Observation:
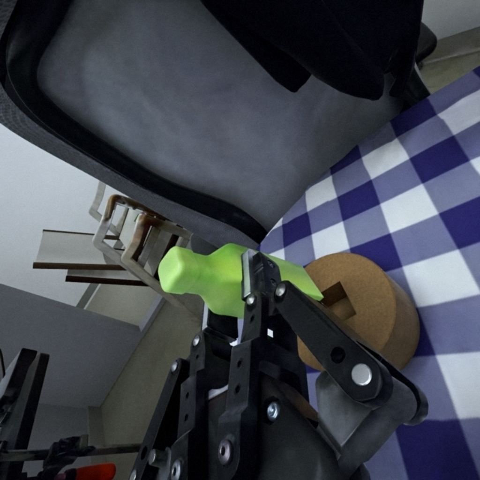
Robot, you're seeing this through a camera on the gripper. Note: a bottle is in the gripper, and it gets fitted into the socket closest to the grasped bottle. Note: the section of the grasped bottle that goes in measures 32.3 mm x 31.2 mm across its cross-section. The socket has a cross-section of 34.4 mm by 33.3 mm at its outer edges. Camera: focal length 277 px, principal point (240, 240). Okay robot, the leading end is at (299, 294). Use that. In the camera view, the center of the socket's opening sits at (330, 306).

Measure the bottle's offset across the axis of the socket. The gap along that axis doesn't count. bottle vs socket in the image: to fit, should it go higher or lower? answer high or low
high
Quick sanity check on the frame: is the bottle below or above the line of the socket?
Below
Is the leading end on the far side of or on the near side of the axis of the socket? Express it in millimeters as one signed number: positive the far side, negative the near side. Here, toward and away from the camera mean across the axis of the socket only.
+4.8
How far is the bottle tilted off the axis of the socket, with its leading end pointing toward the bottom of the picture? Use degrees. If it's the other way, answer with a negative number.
-10.9
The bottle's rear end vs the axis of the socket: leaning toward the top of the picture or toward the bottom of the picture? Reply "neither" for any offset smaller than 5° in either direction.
down
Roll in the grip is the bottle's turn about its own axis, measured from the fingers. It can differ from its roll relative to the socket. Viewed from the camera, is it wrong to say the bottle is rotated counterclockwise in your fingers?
No
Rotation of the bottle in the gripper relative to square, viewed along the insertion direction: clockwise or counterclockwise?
Counterclockwise
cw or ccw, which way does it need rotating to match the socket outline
cw
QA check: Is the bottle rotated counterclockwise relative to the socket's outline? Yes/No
Yes
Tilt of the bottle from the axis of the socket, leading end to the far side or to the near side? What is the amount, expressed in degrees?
8.3° to the far side
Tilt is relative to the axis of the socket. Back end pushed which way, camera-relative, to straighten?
Away from the camera.
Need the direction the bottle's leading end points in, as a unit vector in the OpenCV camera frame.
[0.70, 0.24, 0.67]
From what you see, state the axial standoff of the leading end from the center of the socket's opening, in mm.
36.0
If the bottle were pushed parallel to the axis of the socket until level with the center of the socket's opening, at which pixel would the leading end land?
(324, 308)
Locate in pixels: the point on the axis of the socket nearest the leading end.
(306, 292)
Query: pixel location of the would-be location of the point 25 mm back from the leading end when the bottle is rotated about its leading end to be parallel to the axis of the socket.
(280, 282)
